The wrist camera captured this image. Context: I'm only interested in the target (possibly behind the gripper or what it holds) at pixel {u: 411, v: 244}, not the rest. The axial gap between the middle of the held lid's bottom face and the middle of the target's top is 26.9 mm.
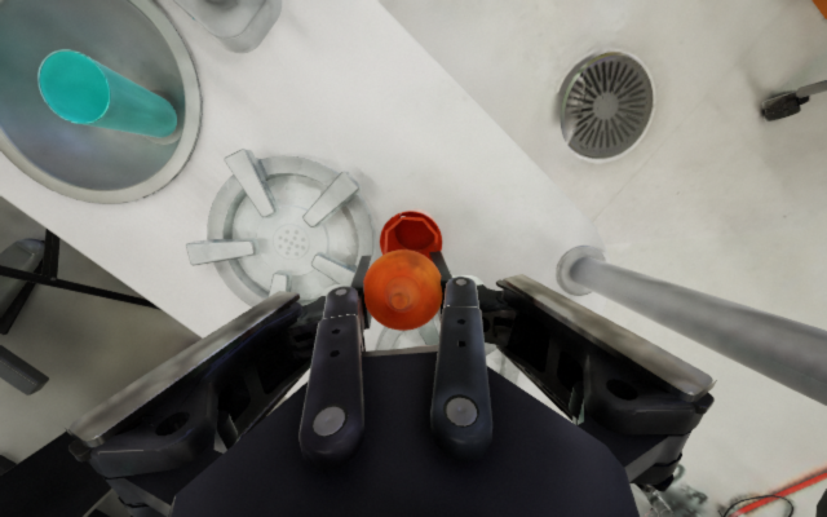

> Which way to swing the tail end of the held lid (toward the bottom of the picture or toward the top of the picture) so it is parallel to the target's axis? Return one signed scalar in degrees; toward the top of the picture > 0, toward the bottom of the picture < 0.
-10

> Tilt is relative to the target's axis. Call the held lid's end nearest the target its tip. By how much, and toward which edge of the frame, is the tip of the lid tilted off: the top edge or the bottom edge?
10° toward the bottom edge

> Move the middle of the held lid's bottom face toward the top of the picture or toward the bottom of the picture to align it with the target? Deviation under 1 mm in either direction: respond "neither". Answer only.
up

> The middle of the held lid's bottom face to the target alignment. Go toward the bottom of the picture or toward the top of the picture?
up

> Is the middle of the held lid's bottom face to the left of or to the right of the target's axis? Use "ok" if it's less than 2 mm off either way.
left

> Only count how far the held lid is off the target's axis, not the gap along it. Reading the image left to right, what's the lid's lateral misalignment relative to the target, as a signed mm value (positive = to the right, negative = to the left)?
-4 mm

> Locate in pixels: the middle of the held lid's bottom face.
(403, 289)

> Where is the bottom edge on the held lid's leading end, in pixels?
(403, 330)

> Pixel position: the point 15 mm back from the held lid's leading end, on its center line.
(403, 295)

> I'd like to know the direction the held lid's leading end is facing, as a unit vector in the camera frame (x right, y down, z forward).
[-0.04, -0.02, 1.00]

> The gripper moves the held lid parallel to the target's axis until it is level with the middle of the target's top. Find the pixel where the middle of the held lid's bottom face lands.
(403, 274)

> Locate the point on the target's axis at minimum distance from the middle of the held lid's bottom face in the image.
(412, 252)
